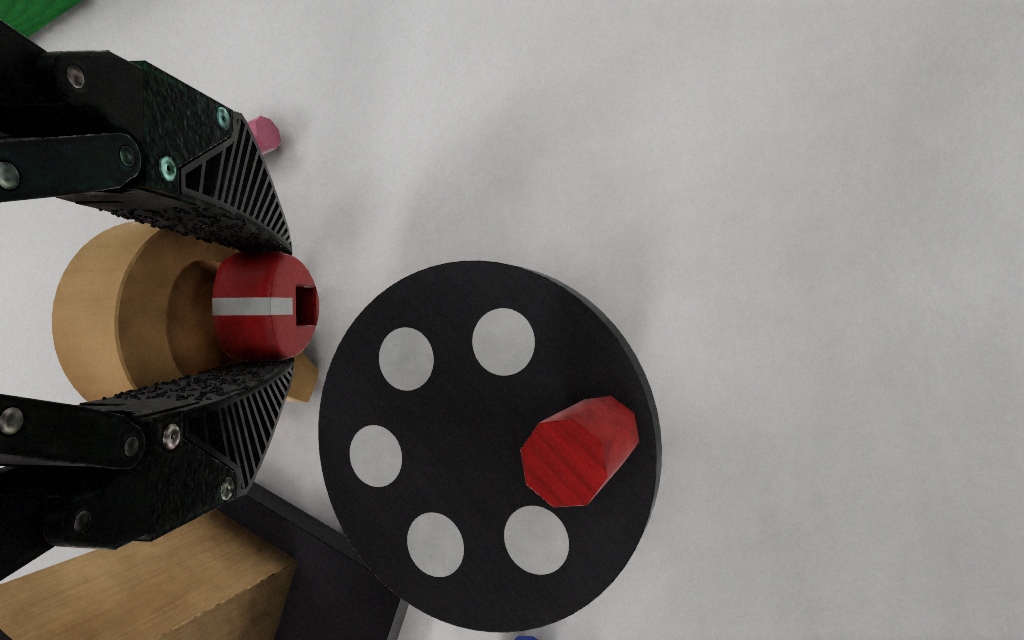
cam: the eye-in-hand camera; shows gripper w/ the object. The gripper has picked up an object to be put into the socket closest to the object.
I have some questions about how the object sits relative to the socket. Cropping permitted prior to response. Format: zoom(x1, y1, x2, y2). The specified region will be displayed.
zoom(110, 220, 350, 460)
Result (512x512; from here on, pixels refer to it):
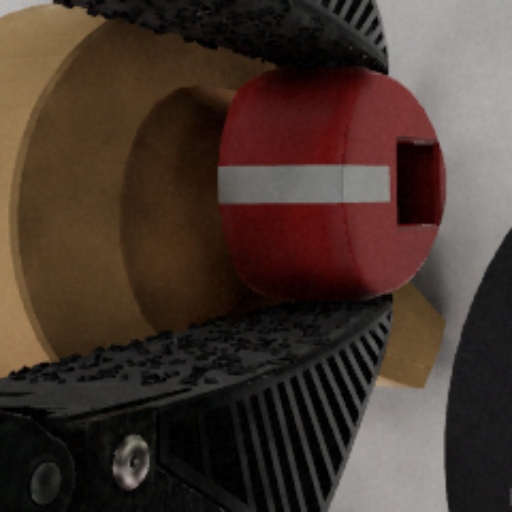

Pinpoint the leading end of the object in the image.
(278, 184)

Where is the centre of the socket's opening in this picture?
(228, 217)

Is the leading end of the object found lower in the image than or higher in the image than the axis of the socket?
Higher

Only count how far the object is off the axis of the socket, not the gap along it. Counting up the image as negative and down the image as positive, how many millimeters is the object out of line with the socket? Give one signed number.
-5 mm

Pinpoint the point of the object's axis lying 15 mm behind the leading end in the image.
(375, 183)

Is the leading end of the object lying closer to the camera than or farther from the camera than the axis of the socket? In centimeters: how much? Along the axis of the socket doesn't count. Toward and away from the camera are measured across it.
Farther, 0.3 cm

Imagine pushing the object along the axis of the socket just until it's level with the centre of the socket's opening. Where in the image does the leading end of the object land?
(244, 184)

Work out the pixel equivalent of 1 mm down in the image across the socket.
6.9

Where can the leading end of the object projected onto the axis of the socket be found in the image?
(262, 218)

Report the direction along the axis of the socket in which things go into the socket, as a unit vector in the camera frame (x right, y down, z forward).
[-0.93, -0.01, 0.37]

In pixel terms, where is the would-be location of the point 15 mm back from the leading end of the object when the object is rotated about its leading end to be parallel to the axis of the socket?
(360, 184)

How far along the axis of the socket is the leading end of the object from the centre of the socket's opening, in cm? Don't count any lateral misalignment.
0.6 cm

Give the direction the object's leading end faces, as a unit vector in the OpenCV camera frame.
[-0.99, 0.00, 0.14]

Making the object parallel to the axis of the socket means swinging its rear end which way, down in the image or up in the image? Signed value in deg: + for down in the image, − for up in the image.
1

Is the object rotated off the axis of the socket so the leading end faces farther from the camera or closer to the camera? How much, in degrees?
Closer, 14°

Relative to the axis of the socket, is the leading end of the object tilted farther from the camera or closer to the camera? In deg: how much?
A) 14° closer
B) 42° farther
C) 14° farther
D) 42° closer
A

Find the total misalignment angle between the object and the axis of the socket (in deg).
14°
